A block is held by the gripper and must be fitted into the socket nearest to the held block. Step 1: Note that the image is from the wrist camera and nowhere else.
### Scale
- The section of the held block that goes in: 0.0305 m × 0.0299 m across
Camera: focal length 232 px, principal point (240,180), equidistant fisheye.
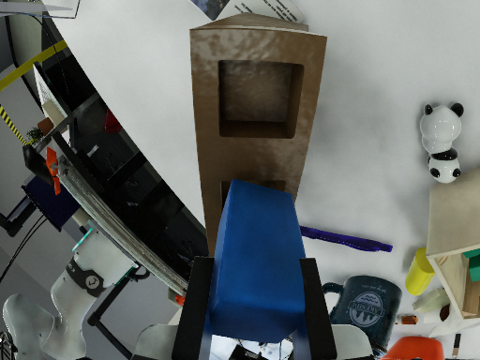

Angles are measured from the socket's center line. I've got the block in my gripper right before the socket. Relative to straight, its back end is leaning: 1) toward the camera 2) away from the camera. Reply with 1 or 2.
1
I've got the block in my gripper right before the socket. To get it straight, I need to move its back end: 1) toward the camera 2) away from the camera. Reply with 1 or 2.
2
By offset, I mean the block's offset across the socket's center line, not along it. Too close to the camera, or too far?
Too close.
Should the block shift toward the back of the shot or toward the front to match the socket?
Toward the back
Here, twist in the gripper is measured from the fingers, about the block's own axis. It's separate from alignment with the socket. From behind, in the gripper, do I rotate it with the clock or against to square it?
against
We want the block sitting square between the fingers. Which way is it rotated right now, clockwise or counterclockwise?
Right now it's rotated clockwise, by 15°.
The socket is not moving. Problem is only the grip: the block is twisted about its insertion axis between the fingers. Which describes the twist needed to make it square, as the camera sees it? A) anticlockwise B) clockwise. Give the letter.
A
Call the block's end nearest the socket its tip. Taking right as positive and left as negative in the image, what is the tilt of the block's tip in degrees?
4°
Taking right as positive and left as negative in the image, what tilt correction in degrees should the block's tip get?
-4°
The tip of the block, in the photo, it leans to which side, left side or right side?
right
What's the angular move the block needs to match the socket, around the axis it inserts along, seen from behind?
14 degrees counterclockwise
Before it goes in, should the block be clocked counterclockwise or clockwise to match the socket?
counterclockwise
